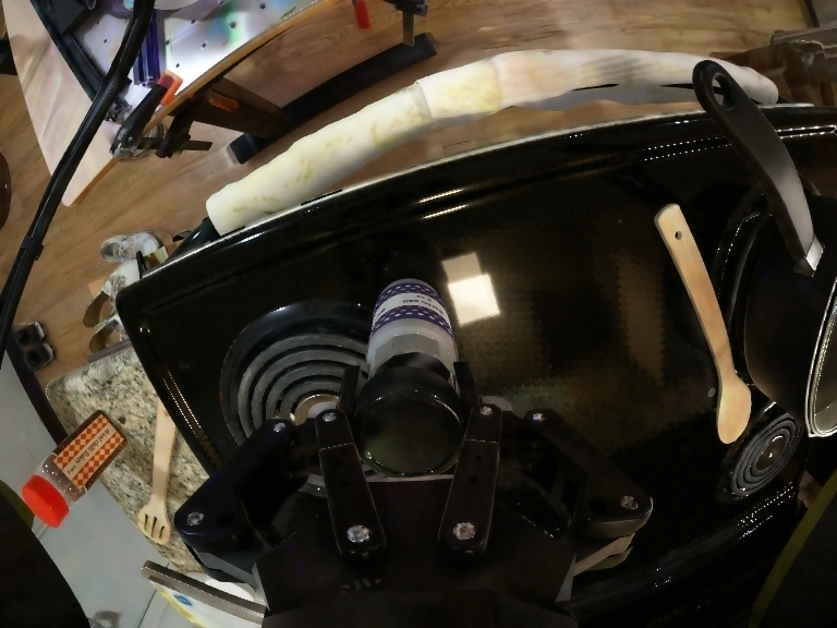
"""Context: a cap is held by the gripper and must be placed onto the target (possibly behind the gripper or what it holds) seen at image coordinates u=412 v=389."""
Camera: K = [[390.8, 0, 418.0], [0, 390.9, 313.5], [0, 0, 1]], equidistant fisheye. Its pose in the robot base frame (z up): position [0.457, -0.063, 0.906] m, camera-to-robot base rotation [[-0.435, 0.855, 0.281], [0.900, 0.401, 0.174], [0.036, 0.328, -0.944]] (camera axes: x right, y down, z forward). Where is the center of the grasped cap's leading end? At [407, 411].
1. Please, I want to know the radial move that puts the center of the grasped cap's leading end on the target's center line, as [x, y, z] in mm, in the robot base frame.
[-8.3, -1.5, 0.0]
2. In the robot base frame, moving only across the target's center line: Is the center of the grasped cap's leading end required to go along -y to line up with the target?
yes
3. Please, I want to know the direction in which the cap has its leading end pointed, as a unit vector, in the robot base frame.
[0.02, 0.00, -1.00]
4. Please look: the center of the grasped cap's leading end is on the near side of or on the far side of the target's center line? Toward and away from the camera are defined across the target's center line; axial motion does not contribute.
far side
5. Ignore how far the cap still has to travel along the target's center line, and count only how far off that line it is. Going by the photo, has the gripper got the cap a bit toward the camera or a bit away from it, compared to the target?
A bit away from the camera, 8.1 mm.
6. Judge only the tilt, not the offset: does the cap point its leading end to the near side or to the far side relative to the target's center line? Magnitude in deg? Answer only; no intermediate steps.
1° to the far side
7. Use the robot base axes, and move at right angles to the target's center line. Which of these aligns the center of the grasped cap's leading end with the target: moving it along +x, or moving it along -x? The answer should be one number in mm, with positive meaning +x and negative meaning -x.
-8.3
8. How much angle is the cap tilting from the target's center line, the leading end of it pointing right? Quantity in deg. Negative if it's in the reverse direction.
-1
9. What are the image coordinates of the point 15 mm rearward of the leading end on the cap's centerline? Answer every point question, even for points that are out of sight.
[408, 431]
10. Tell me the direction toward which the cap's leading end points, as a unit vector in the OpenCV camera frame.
[-0.04, -0.31, 0.95]
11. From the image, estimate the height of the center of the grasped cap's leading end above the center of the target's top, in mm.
4.5
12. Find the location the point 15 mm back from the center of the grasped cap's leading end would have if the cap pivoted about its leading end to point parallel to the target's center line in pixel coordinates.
[408, 432]
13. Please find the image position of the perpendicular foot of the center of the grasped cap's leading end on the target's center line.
[413, 395]
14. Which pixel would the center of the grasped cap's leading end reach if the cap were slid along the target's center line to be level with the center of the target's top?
[407, 405]
